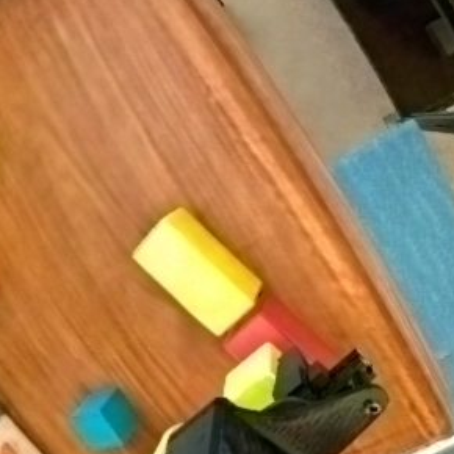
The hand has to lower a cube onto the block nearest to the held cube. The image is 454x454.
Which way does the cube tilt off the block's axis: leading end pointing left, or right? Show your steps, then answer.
Leading end at [266, 376]
20 mm back along its center line: [267, 399]
If it were straight, that would be at [261, 400]
The difference has a component of 5.5 px right
At about 2.22 px/mm, that's 5.5 / 2.22 = 2.5 mm
Its back end leans asin(2.5 / 20) = 7° that way, so its leading end points left
So: Left
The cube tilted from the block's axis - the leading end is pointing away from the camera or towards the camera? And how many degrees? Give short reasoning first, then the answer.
Leading end at [266, 376]
20 mm back along its center line: [267, 399]
If it were straight, that would be at [261, 400]
The difference has a component of 2.4 px towards the camera
At about 1.73 px/mm, that's 2.4 / 1.73 = 1.4 mm
Its back end leans asin(1.4 / 20) = 4° that way, so its leading end points away from the camera
So: Away, 4°
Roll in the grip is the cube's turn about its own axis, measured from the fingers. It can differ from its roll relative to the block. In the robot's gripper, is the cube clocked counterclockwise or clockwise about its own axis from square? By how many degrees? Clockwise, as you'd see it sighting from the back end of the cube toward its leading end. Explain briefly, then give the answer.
Across its leading end, its midline runs from [245, 394] to [289, 358]
Square in the fingers, that would run from [245, 394] to [288, 358]
So it's rolled about 1° clockwise
So: Clockwise, 1°
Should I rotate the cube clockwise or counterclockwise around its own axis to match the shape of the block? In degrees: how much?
Counterclockwise, 3°
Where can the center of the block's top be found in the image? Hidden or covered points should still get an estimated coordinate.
[284, 368]
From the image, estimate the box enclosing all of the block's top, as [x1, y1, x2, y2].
[220, 311, 346, 418]
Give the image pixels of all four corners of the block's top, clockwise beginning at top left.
[220, 346], [259, 311], [346, 389], [305, 418]
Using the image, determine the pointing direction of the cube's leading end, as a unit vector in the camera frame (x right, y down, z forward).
[0.01, -0.22, 0.97]
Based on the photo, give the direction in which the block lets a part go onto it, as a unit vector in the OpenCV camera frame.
[0.14, -0.27, 0.95]
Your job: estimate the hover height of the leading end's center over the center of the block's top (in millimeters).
8.5 mm
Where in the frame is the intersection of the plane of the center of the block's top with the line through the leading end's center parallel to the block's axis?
[269, 367]
